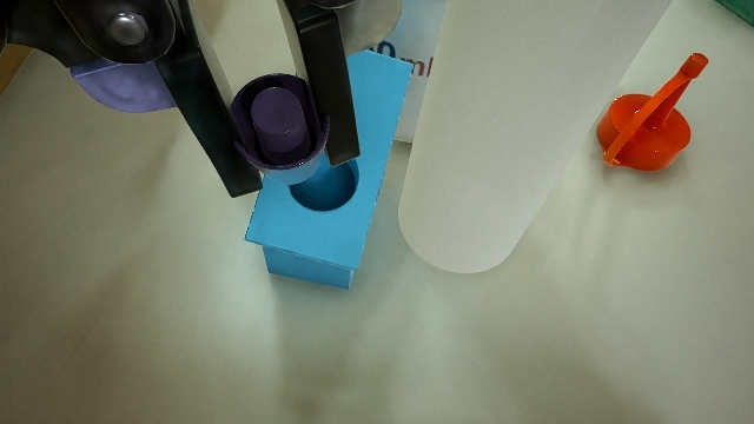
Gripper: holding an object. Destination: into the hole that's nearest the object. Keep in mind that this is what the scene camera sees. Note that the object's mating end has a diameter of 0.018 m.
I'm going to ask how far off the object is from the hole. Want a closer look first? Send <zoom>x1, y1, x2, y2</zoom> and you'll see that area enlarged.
<zoom>160, 70, 410, 320</zoom>
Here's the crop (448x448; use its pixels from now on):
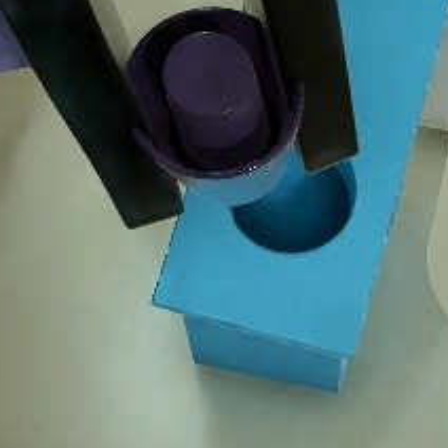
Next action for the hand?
Shift the object 7.6 mm right. Then slide it straight in.
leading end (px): (230, 148)
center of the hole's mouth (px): (290, 188)
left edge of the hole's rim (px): (224, 187)
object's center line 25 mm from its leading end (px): (211, 84)
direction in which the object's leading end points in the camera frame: [-0.10, 0.14, 0.98]
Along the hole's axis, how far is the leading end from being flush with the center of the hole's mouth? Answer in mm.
Hard to tell from nearly end-on: roughly 21 to 36 mm. A look from the side would settle it.
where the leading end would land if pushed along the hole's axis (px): (243, 188)
